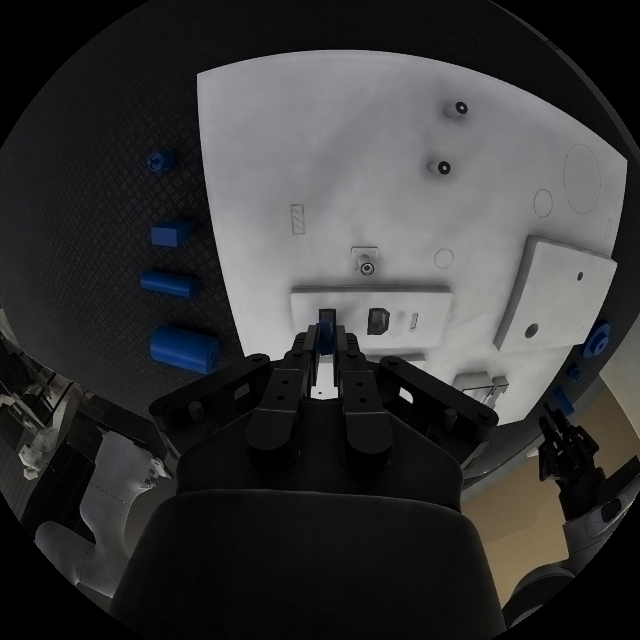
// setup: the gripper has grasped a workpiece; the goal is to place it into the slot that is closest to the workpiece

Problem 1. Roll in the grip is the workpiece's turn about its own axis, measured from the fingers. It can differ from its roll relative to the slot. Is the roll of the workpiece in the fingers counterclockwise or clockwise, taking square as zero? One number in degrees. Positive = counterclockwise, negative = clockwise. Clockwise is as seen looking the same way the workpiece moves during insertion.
13
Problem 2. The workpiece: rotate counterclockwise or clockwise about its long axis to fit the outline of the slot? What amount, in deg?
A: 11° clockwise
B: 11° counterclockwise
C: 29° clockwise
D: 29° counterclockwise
A
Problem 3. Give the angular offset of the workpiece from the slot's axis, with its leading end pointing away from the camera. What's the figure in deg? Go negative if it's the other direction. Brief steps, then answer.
If it were straight, the workpiece would be seen about 37° from end-on
It's seen about 22° from end-on
Its rear end leans 37 - 22 = 15° toward the camera, so its leading end points away from the camera
Answer: 15
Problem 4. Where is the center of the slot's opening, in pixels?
(327, 323)
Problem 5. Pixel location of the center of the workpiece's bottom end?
(326, 331)
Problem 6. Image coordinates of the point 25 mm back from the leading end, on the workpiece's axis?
(326, 347)
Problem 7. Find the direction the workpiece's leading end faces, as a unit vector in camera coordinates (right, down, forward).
[0.04, -0.33, 0.94]
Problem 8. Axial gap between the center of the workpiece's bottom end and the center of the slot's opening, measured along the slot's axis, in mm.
9.9 mm
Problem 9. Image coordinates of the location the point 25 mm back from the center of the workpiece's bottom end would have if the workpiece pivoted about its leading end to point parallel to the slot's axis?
(325, 355)
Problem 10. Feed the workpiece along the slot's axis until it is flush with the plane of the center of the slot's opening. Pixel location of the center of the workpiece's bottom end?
(327, 323)
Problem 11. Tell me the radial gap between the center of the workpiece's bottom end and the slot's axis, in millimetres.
0.5 mm
